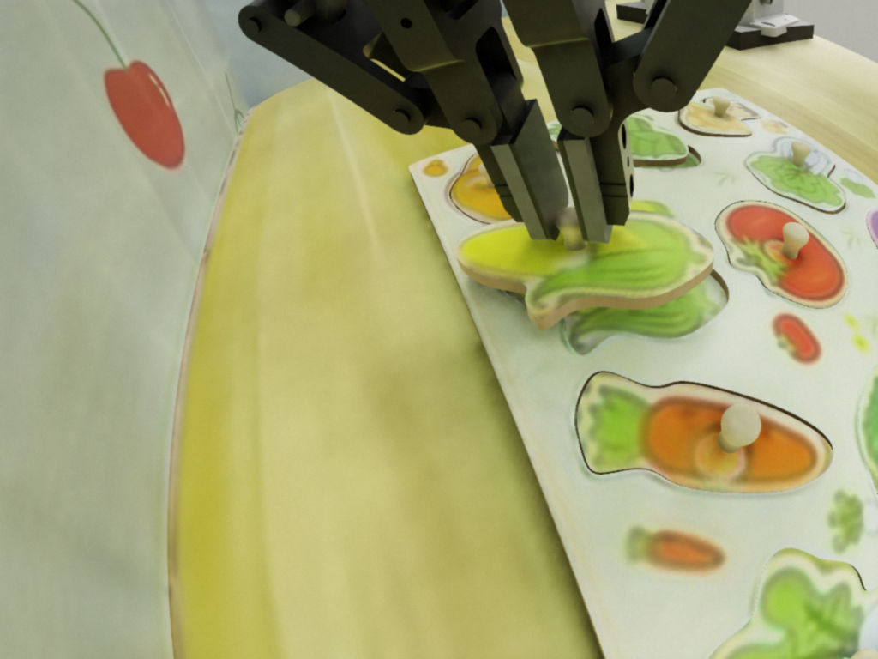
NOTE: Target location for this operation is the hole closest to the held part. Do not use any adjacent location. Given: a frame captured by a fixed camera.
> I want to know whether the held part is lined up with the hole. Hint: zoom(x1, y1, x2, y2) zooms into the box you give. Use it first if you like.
zoom(330, 100, 840, 610)
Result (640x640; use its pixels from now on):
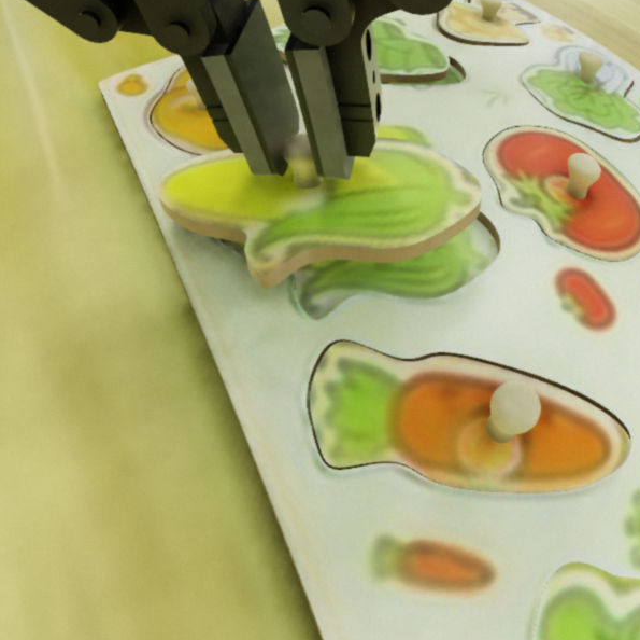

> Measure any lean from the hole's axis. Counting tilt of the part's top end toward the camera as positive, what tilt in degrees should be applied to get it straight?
5°

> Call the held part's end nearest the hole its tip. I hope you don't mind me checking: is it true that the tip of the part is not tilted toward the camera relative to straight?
No

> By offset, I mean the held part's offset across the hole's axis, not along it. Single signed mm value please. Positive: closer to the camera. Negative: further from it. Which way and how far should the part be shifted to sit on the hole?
-5

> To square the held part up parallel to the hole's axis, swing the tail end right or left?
right

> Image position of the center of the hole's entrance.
(353,227)

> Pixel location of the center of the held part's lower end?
(315,200)

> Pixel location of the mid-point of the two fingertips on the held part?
(304,129)

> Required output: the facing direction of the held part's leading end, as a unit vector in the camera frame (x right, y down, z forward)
[0.29, 0.70, 0.65]

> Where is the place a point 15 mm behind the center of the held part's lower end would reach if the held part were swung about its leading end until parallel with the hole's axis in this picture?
(314,150)

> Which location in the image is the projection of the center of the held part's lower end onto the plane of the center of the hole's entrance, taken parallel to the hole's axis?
(315,238)
